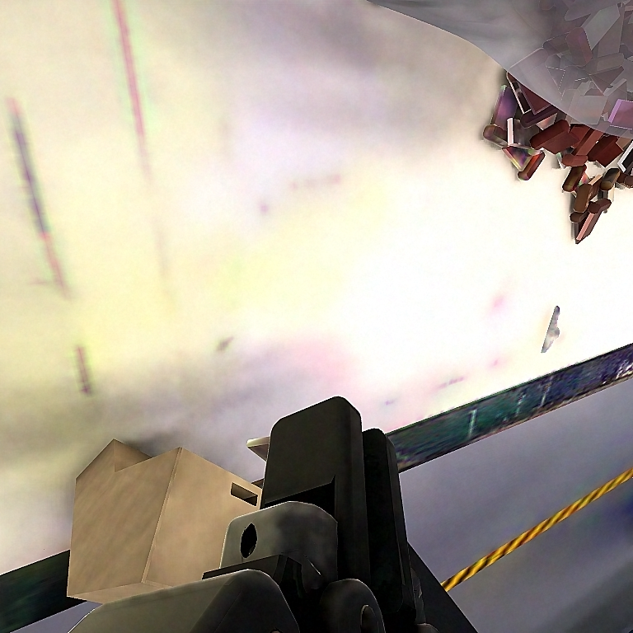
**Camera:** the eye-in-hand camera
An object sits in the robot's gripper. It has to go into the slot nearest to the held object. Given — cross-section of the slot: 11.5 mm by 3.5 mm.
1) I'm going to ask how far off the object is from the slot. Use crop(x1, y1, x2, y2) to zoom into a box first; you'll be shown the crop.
crop(150, 370, 320, 540)
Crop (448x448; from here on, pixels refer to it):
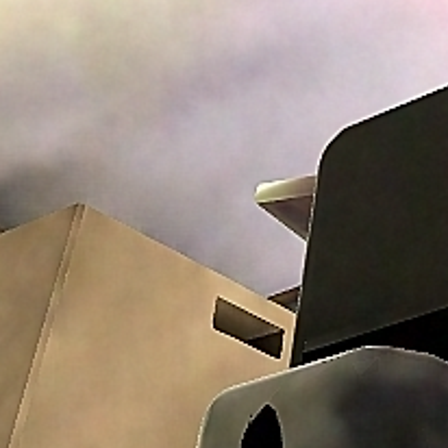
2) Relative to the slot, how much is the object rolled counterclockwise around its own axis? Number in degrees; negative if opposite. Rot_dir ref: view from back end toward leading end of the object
-5
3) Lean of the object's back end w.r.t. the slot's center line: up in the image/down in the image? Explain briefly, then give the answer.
Leading end at [286, 217]
10 mm back along its center line: [360, 206]
If it were straight, that would be at [360, 191]
The difference has a component of 14.2 px down in the image
At about 10.42 px/mm, that's 14.2 / 10.42 = 1.4 mm
Its back end leans asin(1.4 / 10) = 8° that way, so its leading end points up in the image
So: down
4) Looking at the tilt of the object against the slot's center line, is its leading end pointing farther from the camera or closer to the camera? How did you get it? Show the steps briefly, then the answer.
If it were straight, the object would be seen about 50° from end-on
It's seen about 48° from end-on
Its back end leans 50 - 48 = 2° closer to the camera, so its leading end points farther from the camera
So: farther
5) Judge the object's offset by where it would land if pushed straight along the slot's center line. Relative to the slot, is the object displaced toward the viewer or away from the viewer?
Toward the viewer
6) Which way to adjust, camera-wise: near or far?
Far.
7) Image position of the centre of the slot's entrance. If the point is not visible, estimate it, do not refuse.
[249, 328]
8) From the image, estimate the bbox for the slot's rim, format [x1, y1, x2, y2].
[211, 295, 284, 360]
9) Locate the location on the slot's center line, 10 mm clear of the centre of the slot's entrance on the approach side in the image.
[315, 309]
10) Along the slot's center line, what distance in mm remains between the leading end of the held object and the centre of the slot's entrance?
16.5 mm
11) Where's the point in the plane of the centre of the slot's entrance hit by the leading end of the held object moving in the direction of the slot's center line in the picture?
[174, 255]
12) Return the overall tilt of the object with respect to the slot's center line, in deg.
8°
